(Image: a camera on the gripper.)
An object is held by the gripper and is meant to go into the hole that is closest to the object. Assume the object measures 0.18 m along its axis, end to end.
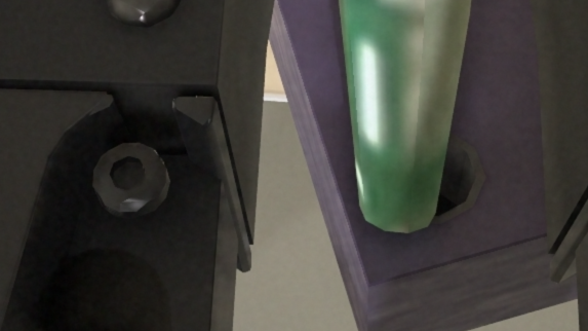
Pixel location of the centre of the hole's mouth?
(424, 175)

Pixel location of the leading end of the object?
(397, 212)

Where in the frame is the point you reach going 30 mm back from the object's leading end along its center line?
(402, 13)

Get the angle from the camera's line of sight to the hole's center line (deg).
22°

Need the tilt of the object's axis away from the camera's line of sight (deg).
44°

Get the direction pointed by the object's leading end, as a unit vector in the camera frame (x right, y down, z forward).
[0.05, 0.76, 0.65]

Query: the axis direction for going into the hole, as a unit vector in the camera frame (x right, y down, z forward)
[0.06, 0.43, 0.90]

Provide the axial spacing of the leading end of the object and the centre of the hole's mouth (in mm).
2.5 mm

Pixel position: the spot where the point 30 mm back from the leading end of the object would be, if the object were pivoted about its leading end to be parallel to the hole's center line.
(405, 107)

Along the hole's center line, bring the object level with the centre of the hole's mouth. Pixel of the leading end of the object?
(397, 219)

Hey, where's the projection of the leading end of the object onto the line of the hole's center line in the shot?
(425, 167)

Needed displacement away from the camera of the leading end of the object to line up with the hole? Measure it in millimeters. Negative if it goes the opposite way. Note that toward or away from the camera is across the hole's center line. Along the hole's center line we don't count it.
6.3

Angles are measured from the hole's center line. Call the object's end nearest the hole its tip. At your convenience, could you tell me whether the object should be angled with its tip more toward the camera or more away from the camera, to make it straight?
Away

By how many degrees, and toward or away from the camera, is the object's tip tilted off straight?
24 degrees, toward the camera.

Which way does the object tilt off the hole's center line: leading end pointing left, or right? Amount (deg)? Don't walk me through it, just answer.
right, 3°
